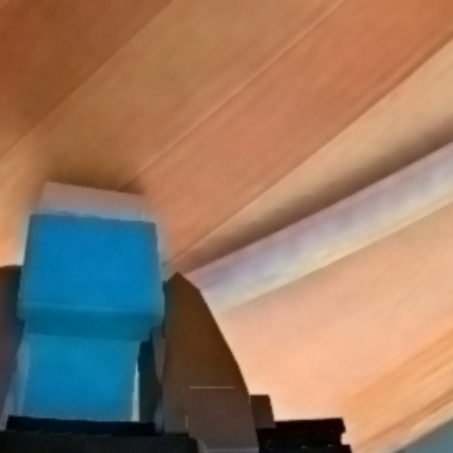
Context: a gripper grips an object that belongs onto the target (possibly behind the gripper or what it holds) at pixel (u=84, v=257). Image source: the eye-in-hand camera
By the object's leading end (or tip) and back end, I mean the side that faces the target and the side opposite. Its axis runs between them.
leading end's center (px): (82,306)
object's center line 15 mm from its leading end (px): (81,350)
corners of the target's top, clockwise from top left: (36,206), (143,220), (129,304), (30,290)
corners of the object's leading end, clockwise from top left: (29,209), (156,218), (124,381), (22,374)
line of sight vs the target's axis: 37°
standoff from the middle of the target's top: 23.2 mm
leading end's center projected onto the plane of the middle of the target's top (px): (92,253)

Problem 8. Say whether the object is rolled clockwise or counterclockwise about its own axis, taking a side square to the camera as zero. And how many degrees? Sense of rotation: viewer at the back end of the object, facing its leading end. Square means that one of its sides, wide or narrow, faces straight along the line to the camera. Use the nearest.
clockwise, 4°

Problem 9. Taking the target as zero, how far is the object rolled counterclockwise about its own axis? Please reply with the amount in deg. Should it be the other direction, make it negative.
0

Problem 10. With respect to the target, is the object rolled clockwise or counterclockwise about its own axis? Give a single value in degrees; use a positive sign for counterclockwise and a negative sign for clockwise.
0

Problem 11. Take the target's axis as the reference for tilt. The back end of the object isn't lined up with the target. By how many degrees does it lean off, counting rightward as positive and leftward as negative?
+6°

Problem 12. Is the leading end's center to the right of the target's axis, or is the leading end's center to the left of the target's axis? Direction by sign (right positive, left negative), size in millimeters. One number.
+1.9

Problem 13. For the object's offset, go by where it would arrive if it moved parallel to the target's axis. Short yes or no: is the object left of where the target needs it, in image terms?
No

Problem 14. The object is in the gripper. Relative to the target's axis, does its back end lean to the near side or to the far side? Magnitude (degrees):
far side, 5°

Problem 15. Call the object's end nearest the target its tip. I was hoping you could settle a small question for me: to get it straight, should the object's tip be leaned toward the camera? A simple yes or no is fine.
No

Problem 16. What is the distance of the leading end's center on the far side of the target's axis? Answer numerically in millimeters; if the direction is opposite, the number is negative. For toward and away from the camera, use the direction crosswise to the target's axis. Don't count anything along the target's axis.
-2.1

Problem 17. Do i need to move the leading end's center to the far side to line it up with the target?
yes
